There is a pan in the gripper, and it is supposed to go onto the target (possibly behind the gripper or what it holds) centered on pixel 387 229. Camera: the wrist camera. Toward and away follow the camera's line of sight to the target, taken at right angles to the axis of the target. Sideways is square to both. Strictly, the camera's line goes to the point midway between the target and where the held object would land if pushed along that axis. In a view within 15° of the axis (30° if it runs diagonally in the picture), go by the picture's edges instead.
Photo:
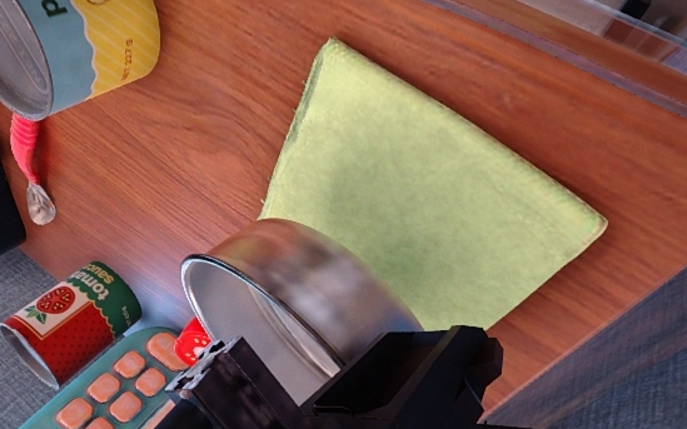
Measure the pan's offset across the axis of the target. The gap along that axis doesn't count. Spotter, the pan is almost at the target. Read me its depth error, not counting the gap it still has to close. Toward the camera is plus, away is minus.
-12.0 mm

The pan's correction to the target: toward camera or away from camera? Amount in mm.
Toward camera, 12.0 mm.

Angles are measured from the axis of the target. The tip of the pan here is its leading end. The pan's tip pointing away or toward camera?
toward

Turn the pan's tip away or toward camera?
away

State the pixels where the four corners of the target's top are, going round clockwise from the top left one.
(320, 39), (613, 232), (437, 368), (255, 227)

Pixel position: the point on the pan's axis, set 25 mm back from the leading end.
(289, 369)

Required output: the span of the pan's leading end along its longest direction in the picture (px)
258 px

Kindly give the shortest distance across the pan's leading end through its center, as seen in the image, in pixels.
104 px

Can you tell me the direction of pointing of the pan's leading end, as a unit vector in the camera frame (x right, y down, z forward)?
[0.66, -0.57, 0.49]

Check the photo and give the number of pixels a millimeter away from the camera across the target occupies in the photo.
1.9

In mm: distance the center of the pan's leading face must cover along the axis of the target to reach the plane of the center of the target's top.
39.5 mm

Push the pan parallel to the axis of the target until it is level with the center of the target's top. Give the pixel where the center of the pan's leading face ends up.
(386, 255)
